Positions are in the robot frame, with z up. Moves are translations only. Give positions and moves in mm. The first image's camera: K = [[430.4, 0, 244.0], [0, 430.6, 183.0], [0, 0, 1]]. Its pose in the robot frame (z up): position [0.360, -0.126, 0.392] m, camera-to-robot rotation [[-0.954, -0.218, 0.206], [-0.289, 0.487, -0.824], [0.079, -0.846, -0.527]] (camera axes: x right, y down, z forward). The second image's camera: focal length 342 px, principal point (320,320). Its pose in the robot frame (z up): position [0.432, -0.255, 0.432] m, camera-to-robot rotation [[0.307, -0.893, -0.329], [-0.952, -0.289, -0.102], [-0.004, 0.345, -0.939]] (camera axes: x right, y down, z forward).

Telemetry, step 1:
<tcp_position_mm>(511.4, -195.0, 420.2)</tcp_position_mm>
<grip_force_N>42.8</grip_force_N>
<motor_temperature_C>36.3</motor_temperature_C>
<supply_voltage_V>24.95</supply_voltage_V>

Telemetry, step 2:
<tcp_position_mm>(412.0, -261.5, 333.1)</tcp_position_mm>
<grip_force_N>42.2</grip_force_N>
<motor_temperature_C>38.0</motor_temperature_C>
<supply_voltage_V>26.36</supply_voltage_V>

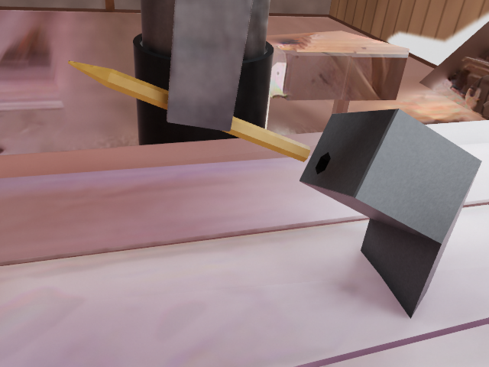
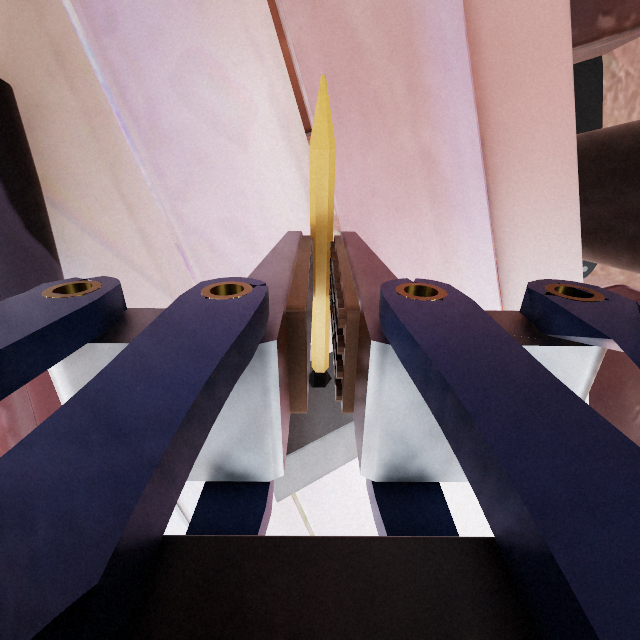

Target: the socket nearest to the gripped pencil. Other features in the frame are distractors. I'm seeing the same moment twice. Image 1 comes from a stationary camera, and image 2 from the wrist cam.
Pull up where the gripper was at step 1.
(511.4, -195.0, 420.2)
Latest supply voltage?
26.36 V
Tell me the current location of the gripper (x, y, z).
(412.0, -261.5, 333.1)
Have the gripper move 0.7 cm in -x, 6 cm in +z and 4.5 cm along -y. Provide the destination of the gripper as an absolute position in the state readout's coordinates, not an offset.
(405.0, -306.5, 393.1)
